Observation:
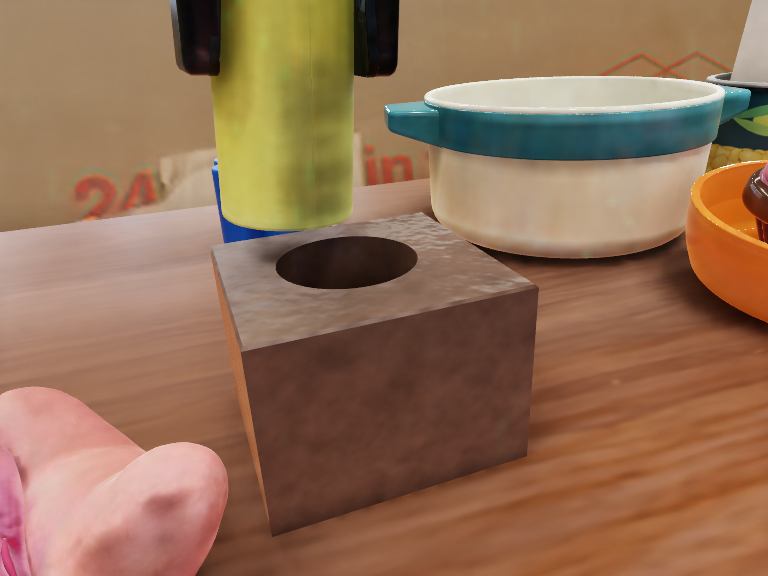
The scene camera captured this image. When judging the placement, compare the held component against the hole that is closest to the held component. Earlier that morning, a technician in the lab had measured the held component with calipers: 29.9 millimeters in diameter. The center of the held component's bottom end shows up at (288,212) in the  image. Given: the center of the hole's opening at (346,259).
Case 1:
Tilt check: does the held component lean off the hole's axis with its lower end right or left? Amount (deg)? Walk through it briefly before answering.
Lower end at (288,212)
30 mm back along its center line: (283,75)
If it were straight, that would be at (272,75)
The difference has a component of 11.0 px right
At about 4.78 px/mm, that's 11.0 / 4.78 = 2.3 mm
Its back end leans asin(2.3 / 30) = 4° that way, so its lower end points left
Final answer: 4 degrees left

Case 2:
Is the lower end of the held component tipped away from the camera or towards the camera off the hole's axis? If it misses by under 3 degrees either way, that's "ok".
ok

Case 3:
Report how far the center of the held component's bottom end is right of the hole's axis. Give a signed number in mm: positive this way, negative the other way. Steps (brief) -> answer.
Lower end at (288,212), hole at (346,259)
Gap along the axis ≈ 9.2 mm
Pushed straight in, it lands at (293,250)
Its miss has a component of 52.7 px left
Scale that way ≈ 4.32 px/mm
Offset = 52.7 / 4.32 = 12.2 mm
Final answer: -12.2

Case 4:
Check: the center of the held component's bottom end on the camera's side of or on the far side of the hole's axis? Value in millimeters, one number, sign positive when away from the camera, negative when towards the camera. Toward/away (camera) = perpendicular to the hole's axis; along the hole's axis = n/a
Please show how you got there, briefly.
Lower end at (288,212), hole at (346,259)
Gap along the axis ≈ 9.2 mm
Pushed straight in, it lands at (293,250)
Its miss has a component of 14.7 px away from the camera
Scale that way ≈ 1.52 px/mm
Offset = 14.7 / 1.52 = 9.7 mm
Final answer: 9.7
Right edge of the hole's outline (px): (416,253)
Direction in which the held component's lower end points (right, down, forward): [-0.03, 0.92, 0.39]
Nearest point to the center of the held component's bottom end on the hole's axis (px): (343,220)
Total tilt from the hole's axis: 4 degrees
